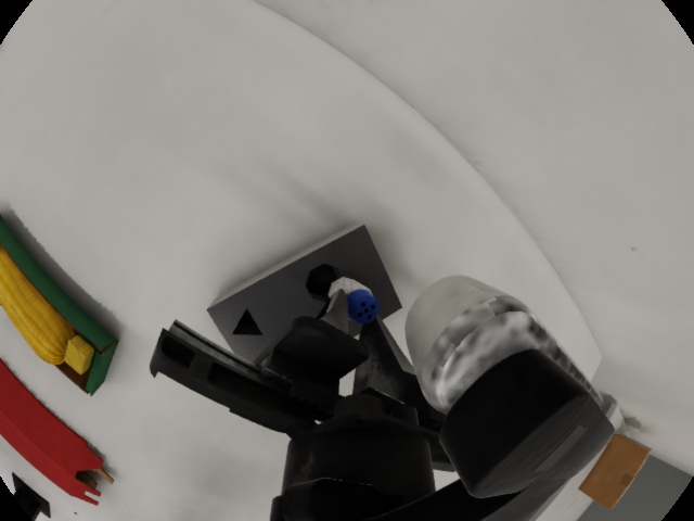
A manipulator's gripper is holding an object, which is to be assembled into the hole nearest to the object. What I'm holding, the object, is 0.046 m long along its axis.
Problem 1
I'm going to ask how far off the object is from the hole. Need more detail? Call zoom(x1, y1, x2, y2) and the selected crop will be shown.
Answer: zoom(290, 220, 400, 330)
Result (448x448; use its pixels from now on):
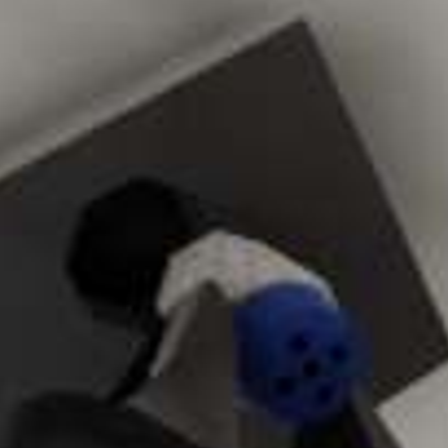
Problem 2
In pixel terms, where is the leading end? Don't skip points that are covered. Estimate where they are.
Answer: (217, 293)
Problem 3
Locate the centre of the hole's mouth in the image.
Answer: (144, 257)
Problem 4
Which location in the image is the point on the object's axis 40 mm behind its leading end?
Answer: (296, 357)
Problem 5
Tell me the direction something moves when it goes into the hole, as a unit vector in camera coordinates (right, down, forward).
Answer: [-0.27, -0.09, 0.96]
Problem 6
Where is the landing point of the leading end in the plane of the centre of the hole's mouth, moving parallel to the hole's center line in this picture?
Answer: (206, 284)
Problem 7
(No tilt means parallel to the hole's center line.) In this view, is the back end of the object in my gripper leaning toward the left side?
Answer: No
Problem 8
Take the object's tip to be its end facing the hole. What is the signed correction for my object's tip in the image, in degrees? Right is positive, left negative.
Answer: 2°
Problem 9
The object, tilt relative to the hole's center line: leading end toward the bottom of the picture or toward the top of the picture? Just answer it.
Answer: up
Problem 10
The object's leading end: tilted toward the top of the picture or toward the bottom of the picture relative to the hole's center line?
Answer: up
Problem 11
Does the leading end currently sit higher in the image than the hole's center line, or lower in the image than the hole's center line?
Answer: lower
